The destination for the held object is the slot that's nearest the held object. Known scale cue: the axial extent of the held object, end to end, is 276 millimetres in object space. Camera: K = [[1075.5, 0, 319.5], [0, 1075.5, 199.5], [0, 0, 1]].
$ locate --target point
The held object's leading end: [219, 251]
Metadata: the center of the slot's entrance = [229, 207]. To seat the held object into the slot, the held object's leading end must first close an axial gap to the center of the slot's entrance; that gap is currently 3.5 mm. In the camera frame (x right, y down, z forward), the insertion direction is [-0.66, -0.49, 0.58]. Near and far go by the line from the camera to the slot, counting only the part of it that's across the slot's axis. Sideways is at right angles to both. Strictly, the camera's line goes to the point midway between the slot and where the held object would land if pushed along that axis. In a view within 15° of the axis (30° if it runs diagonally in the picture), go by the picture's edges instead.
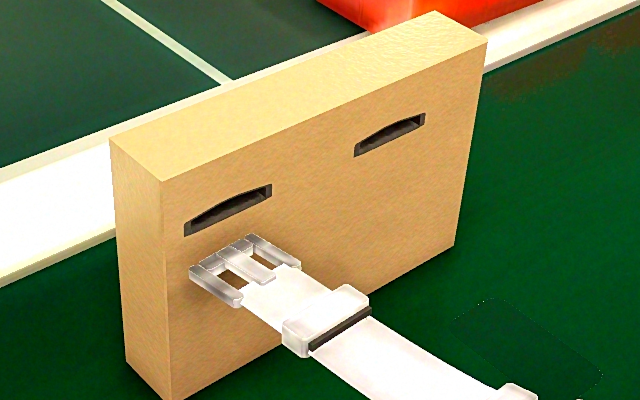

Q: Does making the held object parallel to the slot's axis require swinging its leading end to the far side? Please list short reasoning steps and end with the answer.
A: Leading end at [219, 251]
50 mm back along its center line: [368, 353]
If it were straight, that would be at [363, 374]
The difference has a component of 7.6 px to the near side
At about 2.27 px/mm, that's 7.6 / 2.27 = 3.3 mm
Its back end leans asin(3.3 / 50) = 4° that way, so its leading end points to the far side
Answer: no
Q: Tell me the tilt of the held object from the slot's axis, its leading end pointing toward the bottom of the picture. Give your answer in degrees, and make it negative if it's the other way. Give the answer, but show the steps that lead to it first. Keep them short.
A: Leading end at [219, 251]
50 mm back along its center line: [368, 353]
If it were straight, that would be at [363, 374]
The difference has a component of 19.2 px toward the top of the picture
At about 4.81 px/mm, that's 19.2 / 4.81 = 4.0 mm
Its back end leans asin(4.0 / 50) = 5° that way, so its leading end points toward the bottom of the picture
Answer: 5
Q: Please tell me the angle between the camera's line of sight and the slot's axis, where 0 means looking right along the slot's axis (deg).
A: 51
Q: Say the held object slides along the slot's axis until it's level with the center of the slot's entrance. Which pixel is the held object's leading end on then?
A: [210, 244]
